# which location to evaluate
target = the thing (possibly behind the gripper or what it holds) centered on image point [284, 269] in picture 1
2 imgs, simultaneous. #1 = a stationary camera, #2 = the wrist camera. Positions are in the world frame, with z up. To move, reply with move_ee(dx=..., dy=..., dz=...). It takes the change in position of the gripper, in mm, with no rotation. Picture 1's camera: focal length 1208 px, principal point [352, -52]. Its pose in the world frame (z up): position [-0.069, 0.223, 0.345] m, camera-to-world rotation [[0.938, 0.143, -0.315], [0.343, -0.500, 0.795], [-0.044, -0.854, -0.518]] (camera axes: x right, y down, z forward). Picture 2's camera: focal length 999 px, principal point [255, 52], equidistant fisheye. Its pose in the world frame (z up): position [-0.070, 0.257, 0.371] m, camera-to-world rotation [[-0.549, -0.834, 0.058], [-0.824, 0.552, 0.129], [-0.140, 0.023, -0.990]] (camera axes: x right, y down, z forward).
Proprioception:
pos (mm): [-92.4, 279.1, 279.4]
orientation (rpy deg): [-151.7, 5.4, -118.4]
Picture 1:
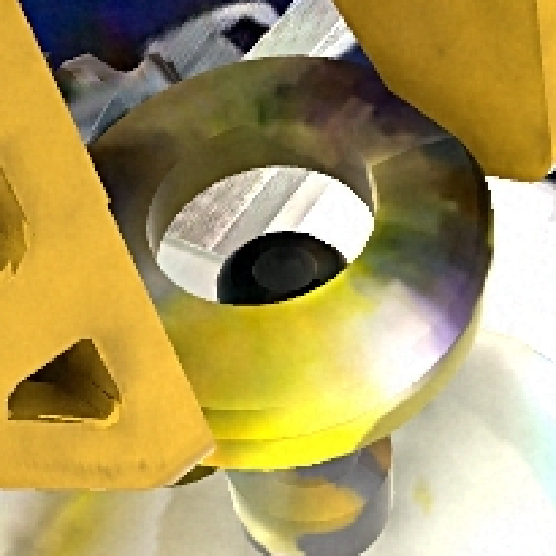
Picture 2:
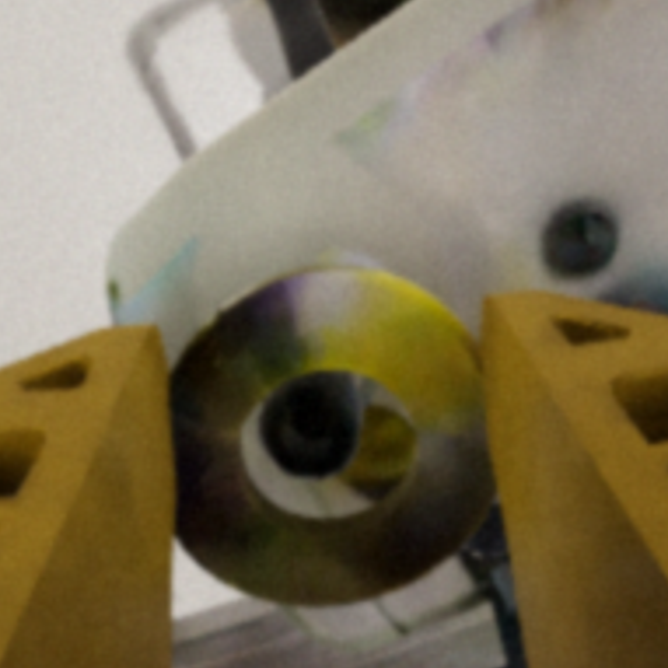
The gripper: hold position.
move_ee(dx=0.0, dy=0.0, dz=0.0)

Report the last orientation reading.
[-151.7, 5.4, -118.4]

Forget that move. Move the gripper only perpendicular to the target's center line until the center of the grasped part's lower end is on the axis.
move_ee(dx=-1.0, dy=3.2, dz=0.0)
